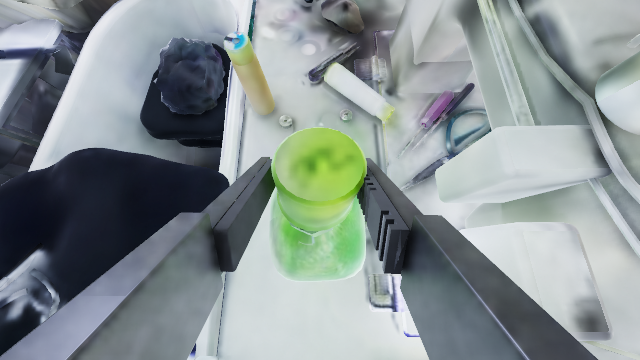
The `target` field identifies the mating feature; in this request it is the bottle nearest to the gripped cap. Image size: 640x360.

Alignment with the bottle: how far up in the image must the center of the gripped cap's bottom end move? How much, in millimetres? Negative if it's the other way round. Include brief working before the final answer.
Lower end at [315, 194], bottle at [312, 203]
Gap along the axis ≈ 8.0 mm
Pushed straight on, it lands at [316, 197]
Its miss has a component of 5.8 px up in the image
Scale that way ≈ 1.89 px/mm
Offset = 5.8 / 1.89 = 3.1 mm
Final answer: -3.1
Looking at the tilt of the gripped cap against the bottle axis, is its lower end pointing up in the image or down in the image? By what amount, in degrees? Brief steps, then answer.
Lower end at [315, 194]
30 mm back along its center line: [314, 161]
If it were straight, that would be at [312, 174]
The difference has a component of 13.8 px up in the image
At about 2.61 px/mm, that's 13.8 / 2.61 = 5.3 mm
Its upper end leans asin(5.3 / 30) = 10° that way, so its lower end points down in the image
Final answer: 10° down
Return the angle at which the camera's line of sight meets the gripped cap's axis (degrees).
24
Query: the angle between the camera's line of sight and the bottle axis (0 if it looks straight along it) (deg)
11
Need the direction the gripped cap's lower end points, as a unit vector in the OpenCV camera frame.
[-0.01, 0.46, 0.89]
